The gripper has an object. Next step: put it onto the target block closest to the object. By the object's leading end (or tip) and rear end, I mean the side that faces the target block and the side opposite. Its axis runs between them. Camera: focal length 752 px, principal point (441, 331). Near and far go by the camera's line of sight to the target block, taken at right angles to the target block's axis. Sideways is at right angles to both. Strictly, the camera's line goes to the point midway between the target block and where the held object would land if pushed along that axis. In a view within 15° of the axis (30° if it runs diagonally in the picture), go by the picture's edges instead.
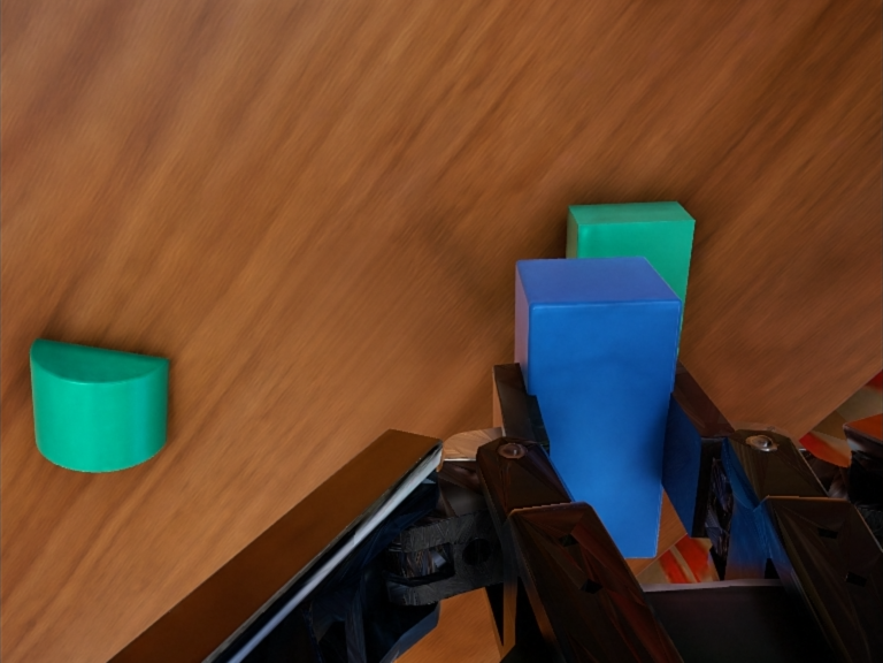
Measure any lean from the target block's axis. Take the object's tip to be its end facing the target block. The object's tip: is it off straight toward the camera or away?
Away, by 6°.

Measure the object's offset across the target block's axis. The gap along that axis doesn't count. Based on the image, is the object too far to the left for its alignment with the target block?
Yes

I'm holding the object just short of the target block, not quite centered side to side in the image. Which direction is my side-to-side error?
Leftward.

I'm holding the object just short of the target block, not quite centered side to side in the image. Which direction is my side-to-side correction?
Rightward.
